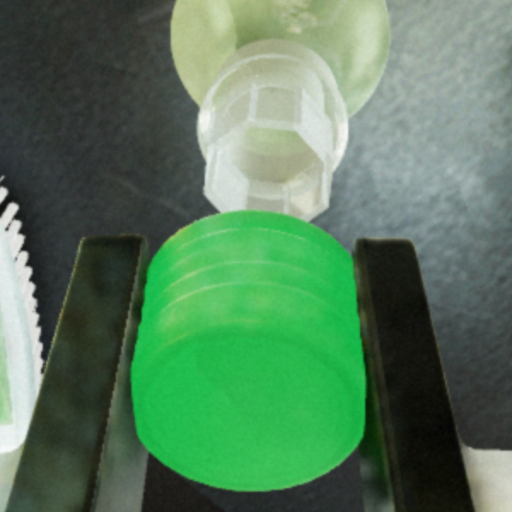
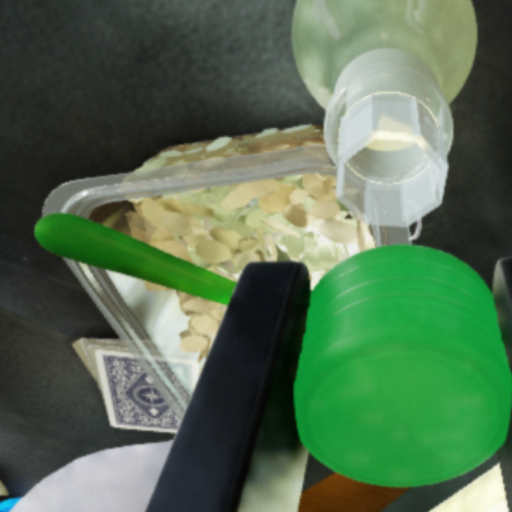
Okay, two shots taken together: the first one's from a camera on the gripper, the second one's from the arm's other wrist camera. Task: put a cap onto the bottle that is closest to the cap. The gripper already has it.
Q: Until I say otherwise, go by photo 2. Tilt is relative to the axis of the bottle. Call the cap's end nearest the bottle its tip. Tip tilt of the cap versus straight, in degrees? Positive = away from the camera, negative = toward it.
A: +9°
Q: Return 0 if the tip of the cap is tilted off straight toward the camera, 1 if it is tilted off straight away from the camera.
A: 1
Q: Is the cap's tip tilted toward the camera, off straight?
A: No.
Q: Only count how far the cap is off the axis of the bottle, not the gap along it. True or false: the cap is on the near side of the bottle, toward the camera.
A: False
